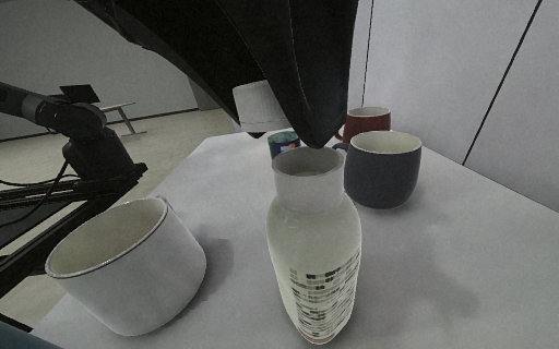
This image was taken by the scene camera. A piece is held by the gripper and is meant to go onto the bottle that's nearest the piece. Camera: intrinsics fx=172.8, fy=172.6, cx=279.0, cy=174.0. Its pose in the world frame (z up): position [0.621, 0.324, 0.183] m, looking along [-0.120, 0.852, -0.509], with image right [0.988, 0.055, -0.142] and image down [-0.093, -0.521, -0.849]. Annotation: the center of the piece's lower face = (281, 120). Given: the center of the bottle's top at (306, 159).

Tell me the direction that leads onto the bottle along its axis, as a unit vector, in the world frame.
[0.00, 0.00, -1.00]
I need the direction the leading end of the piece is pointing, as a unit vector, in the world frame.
[0.04, -0.07, -1.00]
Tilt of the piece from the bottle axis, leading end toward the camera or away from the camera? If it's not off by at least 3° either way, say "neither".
toward
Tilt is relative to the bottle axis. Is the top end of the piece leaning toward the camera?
No
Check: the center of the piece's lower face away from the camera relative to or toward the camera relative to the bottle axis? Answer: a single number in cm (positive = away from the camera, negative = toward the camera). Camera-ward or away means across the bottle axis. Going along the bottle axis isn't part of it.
1.1
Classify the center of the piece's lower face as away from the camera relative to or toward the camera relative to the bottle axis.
away
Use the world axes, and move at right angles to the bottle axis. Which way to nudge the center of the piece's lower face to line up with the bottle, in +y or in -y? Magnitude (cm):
-y, 1.1 cm
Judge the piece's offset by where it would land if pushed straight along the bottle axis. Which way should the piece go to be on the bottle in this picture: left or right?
right
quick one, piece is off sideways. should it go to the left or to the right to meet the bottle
to the right
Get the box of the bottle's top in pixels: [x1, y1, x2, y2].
[271, 145, 344, 178]
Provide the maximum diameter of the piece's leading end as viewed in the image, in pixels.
83 px
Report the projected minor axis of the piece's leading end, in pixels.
15 px
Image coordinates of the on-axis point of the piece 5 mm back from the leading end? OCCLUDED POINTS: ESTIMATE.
(280, 109)
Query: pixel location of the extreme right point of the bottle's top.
(343, 155)
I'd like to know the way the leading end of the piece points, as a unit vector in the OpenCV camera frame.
[0.18, 0.88, 0.45]
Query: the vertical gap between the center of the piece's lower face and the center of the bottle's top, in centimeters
1.7 cm
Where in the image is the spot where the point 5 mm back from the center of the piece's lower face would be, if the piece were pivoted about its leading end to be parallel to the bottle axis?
(280, 109)
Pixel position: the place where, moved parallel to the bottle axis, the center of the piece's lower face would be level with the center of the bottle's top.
(286, 152)
